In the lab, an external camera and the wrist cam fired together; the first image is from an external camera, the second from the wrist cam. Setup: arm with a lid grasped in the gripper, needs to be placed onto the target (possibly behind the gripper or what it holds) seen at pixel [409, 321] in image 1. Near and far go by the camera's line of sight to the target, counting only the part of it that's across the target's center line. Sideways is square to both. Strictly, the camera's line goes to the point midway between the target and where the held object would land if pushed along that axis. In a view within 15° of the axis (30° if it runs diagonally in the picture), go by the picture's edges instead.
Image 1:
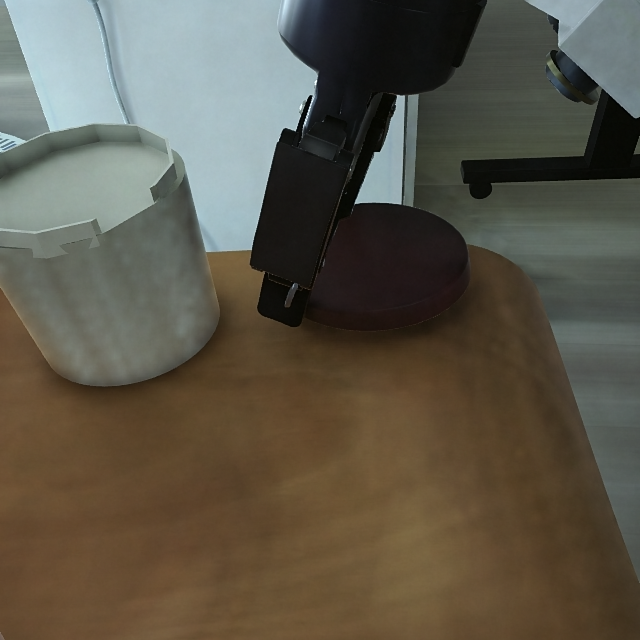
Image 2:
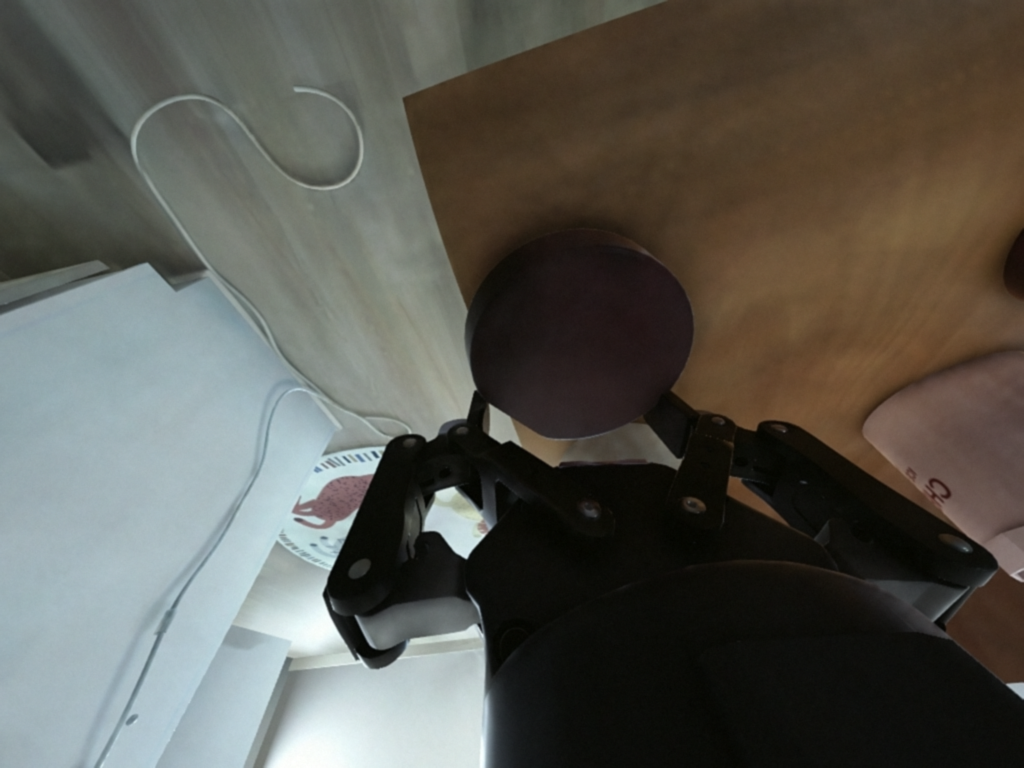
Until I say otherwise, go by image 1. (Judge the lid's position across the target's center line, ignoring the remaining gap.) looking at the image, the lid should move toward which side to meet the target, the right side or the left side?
the right side
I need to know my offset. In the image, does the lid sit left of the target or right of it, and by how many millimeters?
Left of it, 19.8 mm
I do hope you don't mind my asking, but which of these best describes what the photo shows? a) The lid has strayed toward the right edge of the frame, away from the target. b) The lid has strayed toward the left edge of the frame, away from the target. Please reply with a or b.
b
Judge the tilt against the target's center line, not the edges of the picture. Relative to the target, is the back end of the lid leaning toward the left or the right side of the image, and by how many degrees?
Toward the left side, 2 degrees
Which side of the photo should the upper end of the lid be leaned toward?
The right.
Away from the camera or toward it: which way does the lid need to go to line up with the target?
toward
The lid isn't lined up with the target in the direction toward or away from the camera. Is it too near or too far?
Too far
